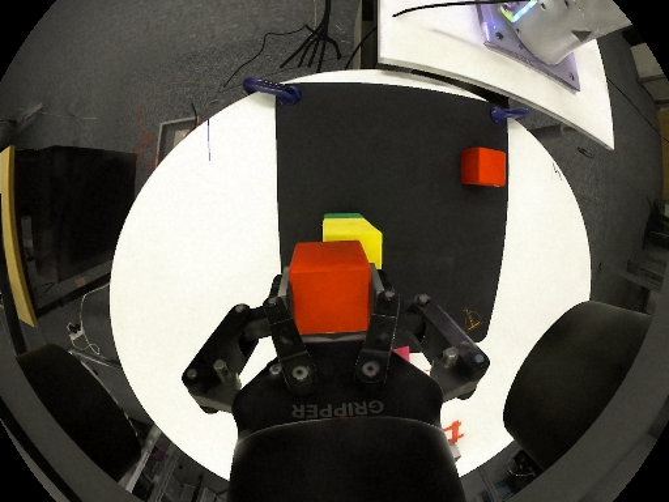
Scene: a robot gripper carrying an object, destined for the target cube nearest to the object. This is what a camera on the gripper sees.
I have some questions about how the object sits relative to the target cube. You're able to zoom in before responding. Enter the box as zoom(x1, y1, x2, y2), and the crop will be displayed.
zoom(220, 170, 420, 370)
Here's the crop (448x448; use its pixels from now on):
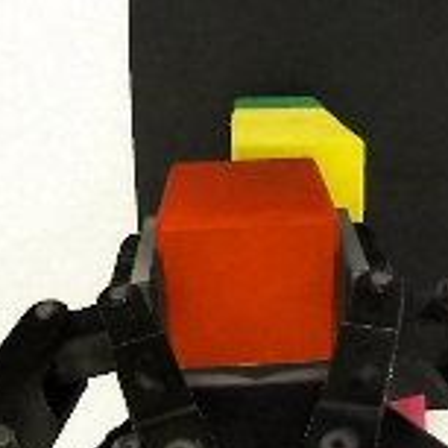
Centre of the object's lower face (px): (246, 223)
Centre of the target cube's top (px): (300, 205)
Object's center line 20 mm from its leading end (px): (247, 250)
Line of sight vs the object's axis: 26°
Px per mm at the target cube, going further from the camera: 2.5
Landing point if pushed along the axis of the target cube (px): (245, 214)
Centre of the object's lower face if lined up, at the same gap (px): (303, 214)

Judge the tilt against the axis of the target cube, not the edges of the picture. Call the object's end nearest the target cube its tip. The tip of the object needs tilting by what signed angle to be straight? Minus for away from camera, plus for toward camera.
-8°

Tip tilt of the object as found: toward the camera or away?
As found, the tip is tilted 8° toward the camera.

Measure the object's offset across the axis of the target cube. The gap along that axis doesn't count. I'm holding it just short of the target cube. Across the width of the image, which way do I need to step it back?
To the right.

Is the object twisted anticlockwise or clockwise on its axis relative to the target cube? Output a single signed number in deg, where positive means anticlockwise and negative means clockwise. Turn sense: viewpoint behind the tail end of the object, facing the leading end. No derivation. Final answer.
1
